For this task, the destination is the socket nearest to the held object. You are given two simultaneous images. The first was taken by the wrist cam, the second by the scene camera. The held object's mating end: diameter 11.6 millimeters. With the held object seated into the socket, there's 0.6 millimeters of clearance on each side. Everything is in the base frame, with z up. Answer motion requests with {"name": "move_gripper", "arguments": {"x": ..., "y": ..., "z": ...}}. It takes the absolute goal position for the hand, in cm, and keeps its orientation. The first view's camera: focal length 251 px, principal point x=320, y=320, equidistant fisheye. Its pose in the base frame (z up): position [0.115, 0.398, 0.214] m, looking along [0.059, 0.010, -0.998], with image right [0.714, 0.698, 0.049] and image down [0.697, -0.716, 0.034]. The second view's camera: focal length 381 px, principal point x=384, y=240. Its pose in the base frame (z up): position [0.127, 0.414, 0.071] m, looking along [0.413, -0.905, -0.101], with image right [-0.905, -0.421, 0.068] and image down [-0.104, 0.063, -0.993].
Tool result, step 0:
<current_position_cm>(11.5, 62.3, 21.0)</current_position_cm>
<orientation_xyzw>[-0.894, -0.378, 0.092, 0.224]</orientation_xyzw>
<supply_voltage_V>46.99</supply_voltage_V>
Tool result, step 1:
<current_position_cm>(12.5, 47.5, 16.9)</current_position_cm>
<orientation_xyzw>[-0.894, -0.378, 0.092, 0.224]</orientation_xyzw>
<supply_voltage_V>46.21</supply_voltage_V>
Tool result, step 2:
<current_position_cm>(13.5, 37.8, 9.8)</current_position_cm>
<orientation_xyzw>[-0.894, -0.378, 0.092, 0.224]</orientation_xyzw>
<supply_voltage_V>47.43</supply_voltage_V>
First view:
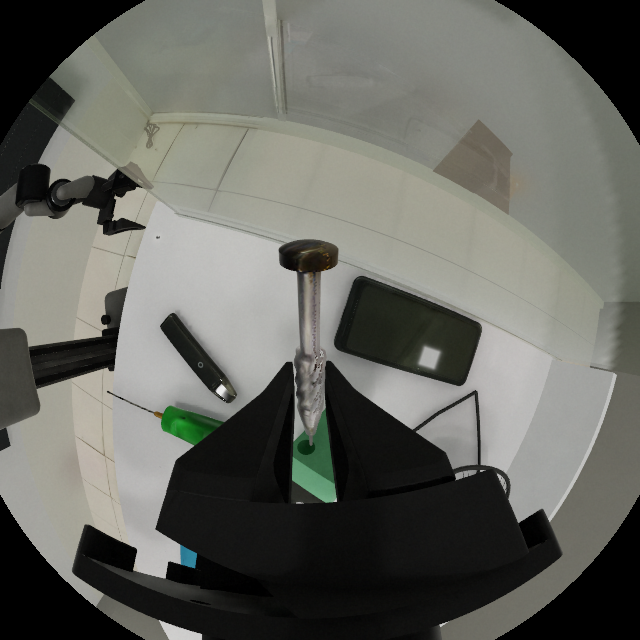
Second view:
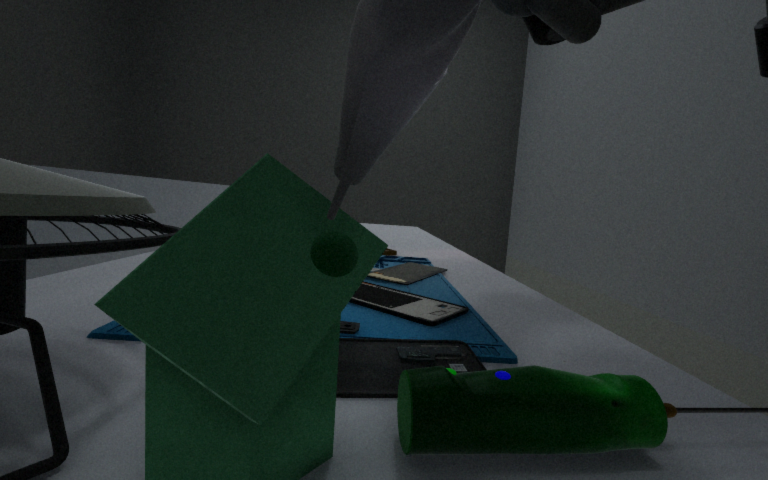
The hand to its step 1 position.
{"name": "move_gripper", "arguments": {"x": 12.5, "y": 47.5, "z": 16.9}}
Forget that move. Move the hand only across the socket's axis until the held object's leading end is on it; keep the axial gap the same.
{"name": "move_gripper", "arguments": {"x": 13.1, "y": 37.7, "z": 9.4}}
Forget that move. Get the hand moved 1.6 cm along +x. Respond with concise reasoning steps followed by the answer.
Now at (13.5, 37.8, 9.8)
Move by (1.6, 0.0, 0.0)
x: 13.5 + 1.6 = 15.1
y: 37.8 + 0.0 = 37.8
z: 9.8 + 0.0 = 9.8
Final answer: {"name": "move_gripper", "arguments": {"x": 15.1, "y": 37.8, "z": 9.8}}
